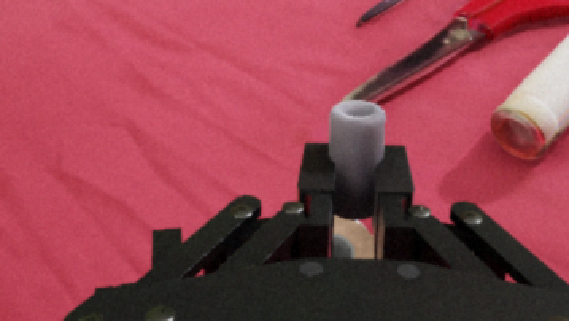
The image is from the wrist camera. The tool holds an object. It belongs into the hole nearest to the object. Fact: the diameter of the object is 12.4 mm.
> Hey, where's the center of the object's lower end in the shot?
(354, 207)

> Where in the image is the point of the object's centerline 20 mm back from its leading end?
(357, 130)

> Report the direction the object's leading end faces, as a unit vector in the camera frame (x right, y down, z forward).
[-0.03, 0.92, 0.38]

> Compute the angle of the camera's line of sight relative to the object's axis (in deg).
58.6 degrees

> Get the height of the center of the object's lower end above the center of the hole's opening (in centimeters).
1.80 cm

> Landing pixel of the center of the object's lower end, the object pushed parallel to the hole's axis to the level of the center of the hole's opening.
(363, 255)

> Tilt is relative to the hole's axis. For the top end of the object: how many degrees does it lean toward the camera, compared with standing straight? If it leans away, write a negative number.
-15.6°

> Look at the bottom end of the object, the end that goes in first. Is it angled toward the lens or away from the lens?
toward

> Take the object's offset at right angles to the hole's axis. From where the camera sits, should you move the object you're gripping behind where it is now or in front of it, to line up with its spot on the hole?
Behind

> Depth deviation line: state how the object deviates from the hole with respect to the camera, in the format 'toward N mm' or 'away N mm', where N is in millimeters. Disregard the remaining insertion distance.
toward 2.1 mm

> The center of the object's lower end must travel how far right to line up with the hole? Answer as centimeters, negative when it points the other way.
-0.93

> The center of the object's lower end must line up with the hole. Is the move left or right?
left

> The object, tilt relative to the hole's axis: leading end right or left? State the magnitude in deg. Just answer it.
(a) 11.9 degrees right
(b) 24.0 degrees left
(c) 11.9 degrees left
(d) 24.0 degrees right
c
